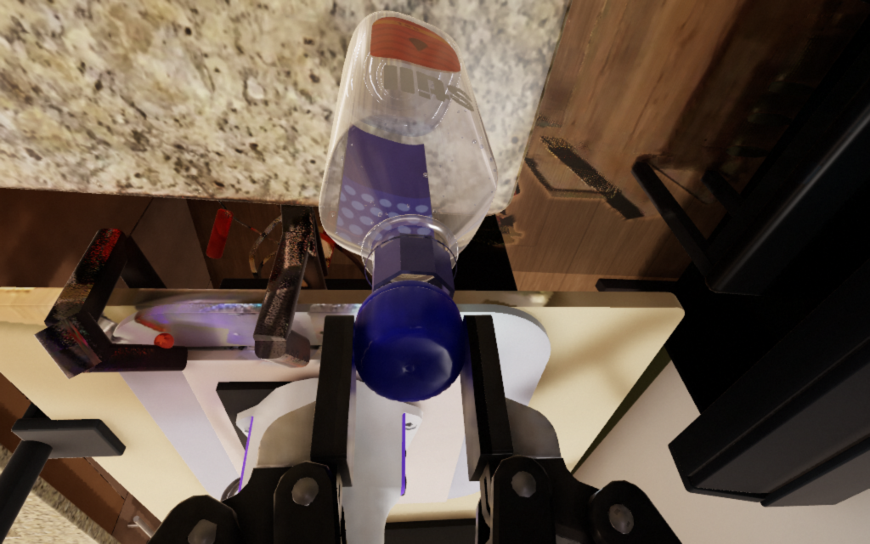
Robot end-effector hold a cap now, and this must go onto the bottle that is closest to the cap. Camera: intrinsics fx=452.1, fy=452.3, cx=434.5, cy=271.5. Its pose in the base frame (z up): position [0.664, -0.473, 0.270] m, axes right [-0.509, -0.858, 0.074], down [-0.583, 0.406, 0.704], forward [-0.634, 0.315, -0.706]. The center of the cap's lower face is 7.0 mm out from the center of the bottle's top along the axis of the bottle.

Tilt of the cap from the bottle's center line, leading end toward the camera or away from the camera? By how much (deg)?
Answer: away, 14.3 degrees

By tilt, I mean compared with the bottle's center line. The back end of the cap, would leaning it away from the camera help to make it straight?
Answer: Yes

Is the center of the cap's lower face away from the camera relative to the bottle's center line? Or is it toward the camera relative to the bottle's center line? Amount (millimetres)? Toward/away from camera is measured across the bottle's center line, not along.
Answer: away, 2.0 mm

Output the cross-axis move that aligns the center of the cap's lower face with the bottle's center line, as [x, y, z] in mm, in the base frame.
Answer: [0.9, -2.4, 0.0]

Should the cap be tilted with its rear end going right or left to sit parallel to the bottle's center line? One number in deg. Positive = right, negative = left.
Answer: -0.8

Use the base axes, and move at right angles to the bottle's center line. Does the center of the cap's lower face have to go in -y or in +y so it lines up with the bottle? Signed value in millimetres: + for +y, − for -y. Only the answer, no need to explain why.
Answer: -2.4
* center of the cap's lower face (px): (408, 321)
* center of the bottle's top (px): (412, 299)
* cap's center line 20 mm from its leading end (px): (411, 367)
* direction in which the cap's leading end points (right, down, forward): [-0.09, -0.51, 0.86]
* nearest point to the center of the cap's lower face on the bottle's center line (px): (413, 317)
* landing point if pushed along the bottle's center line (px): (407, 304)
